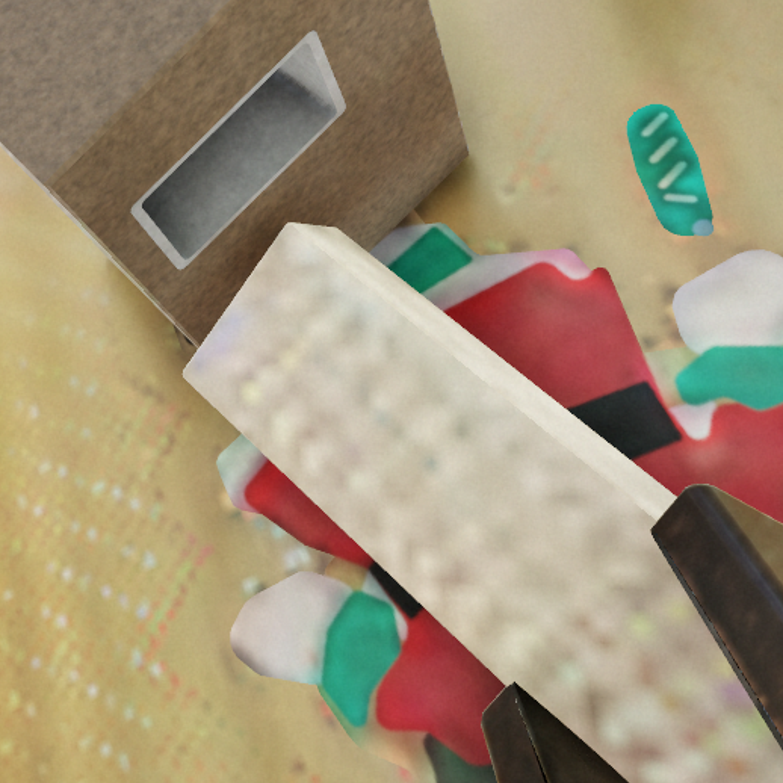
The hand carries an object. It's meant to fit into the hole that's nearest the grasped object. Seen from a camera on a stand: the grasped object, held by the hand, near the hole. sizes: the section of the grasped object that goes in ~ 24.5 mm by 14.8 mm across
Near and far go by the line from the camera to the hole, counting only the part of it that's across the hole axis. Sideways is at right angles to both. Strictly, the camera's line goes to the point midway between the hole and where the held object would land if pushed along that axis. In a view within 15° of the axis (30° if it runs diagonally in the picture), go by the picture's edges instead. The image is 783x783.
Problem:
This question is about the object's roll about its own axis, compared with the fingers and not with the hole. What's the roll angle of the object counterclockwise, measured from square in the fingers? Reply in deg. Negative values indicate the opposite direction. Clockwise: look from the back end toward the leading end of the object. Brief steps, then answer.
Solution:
Across its leading end, its midline runs from x=205, y=372 to x=312, y=222
Square in the fingers, that would run from x=206, y=372 to x=311, y=222
So it's rolled about 1° clockwise
Answer: -1
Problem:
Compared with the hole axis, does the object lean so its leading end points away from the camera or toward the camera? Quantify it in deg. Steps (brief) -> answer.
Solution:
If it were straight, the object would be seen about 65° from end-on
It's seen about 70° from end-on
Its back end leans 70 - 65 = 5° away from the camera, so its leading end points toward the camera
Answer: 5 degrees toward
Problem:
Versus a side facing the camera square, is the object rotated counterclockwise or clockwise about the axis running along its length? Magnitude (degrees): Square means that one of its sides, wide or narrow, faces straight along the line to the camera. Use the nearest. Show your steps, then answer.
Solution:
Across its leading end, its midline runs from x=205, y=372 to x=312, y=222
Square to the camera, that would run from x=194, y=370 to x=321, y=226
So it's rolled about 17° counterclockwise
Answer: 17 degrees counterclockwise
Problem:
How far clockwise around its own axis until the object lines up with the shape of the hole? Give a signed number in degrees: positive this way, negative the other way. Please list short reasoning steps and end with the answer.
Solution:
Across its leading end, its midline runs from x=205, y=372 to x=312, y=222
Matched to the hole, that would run from x=191, y=368 to x=323, y=229
So it's rolled about 23° counterclockwise
Answer: 23
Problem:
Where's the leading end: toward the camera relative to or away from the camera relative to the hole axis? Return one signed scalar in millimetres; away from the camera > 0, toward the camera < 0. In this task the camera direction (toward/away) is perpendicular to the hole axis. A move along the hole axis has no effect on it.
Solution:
14.7
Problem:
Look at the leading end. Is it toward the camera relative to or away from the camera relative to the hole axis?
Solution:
away
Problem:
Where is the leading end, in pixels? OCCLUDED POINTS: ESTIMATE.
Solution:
x=257, y=299
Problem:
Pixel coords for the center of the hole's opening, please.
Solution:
x=243, y=156
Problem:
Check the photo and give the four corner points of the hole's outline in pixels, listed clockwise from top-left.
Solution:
x=139, y=205, x=307, y=40, x=338, y=112, x=185, y=261
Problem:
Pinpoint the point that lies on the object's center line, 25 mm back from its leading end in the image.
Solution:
x=411, y=432
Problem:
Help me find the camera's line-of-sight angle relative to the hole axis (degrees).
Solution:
60
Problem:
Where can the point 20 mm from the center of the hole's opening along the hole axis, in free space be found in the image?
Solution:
x=364, y=257
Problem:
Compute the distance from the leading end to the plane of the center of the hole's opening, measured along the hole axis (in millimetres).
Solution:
7.0
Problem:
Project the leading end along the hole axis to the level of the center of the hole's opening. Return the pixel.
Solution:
x=221, y=265
